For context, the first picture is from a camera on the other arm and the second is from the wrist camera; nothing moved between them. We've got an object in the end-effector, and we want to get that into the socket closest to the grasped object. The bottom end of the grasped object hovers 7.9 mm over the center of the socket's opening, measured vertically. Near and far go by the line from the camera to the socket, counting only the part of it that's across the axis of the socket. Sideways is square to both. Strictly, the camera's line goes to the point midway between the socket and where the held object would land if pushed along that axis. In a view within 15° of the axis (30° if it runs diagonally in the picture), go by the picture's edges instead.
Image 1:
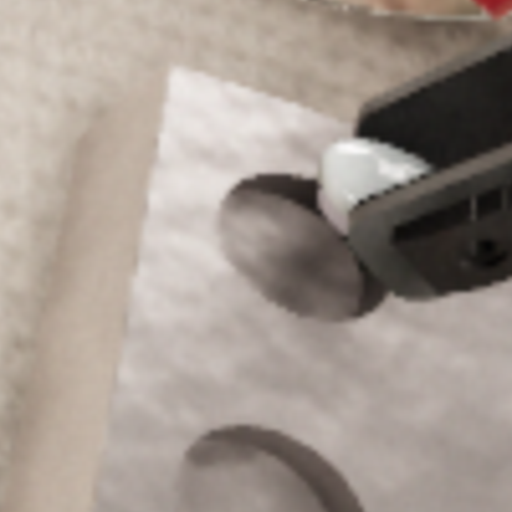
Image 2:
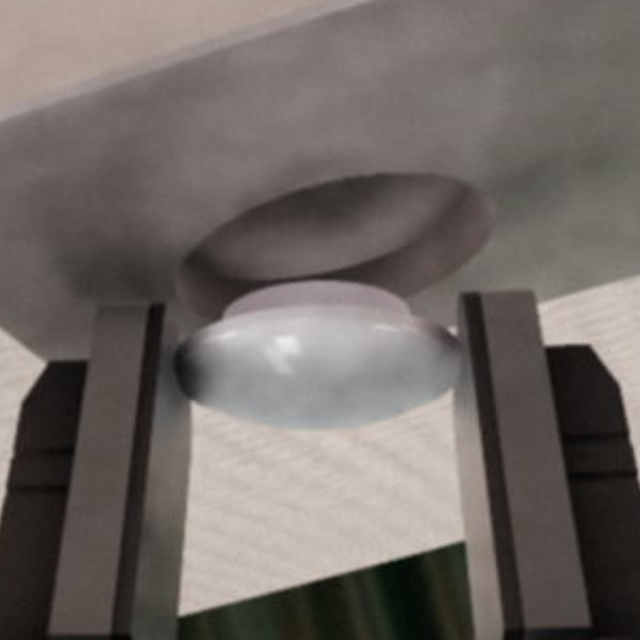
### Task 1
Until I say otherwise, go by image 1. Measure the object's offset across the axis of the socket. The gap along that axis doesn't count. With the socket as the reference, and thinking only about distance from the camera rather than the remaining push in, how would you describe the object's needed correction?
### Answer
Closer to the camera

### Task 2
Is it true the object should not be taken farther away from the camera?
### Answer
Yes

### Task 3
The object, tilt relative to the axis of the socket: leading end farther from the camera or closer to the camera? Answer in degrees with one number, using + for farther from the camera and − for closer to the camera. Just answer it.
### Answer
-10

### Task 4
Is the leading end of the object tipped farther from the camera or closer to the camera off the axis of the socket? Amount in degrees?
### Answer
10° closer
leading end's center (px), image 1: (365, 218)
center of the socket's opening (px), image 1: (304, 245)
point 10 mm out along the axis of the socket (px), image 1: (353, 217)
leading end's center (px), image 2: (316, 319)
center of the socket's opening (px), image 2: (336, 258)
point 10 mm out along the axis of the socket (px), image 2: (357, 342)
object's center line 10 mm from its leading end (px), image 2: (318, 411)
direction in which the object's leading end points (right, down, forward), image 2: [-0.01, -0.93, 0.36]
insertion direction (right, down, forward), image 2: [-0.20, -0.92, 0.35]
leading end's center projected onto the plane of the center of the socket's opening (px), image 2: (299, 251)
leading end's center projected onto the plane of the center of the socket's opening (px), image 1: (327, 240)
